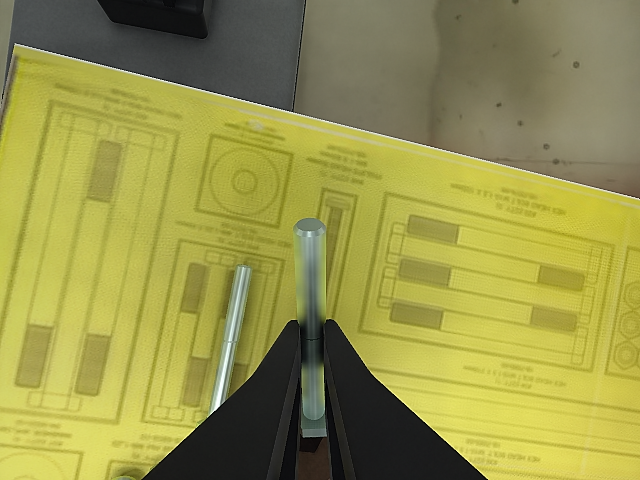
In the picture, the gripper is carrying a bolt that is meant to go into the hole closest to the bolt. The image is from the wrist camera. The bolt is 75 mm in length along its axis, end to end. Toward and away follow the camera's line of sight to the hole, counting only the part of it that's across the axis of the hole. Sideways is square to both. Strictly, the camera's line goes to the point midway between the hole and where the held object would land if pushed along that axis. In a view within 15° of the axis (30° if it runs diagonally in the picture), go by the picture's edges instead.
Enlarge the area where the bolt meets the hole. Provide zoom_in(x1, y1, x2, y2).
zoom_in(230, 260, 440, 470)
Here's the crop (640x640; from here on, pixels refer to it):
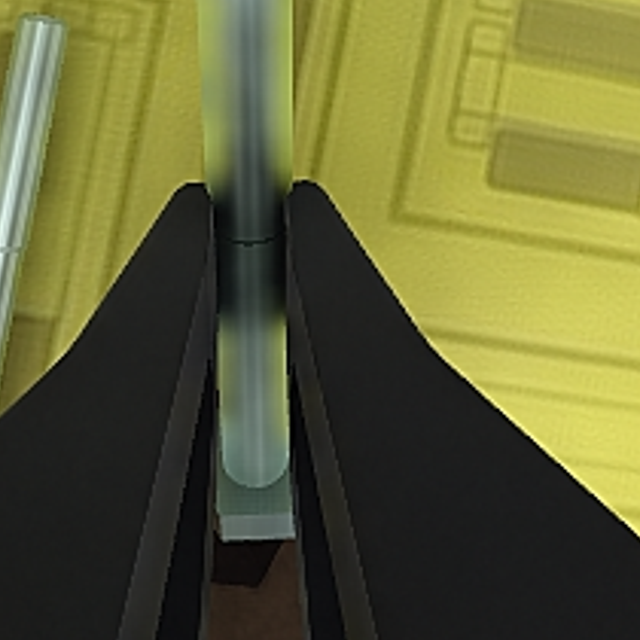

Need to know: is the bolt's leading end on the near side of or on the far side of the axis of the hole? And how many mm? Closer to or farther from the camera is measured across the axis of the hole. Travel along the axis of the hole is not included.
Near side, 1.3 mm

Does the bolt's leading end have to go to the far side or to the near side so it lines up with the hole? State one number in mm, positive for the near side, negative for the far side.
-1.3

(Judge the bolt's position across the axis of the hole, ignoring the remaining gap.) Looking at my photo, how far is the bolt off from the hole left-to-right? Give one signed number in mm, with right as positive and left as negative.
+1.9 mm

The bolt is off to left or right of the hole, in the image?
Right

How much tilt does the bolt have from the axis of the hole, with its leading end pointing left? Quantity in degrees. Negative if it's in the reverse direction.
-14

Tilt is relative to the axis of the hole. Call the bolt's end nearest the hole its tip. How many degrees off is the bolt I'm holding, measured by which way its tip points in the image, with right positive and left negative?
14°

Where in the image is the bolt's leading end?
[256, 486]

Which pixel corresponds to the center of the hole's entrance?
[221, 521]

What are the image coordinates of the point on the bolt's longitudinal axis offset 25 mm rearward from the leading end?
[252, 335]

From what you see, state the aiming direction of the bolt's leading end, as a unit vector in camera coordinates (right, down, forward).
[0.01, 0.83, 0.55]

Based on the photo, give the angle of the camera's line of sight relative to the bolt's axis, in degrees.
32°

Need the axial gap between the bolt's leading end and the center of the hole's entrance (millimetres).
10.7 mm

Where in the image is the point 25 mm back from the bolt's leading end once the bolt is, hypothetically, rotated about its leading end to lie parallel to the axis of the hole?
[320, 341]

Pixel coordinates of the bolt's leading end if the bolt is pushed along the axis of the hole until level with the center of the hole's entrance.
[232, 539]

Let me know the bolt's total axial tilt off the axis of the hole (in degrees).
15°
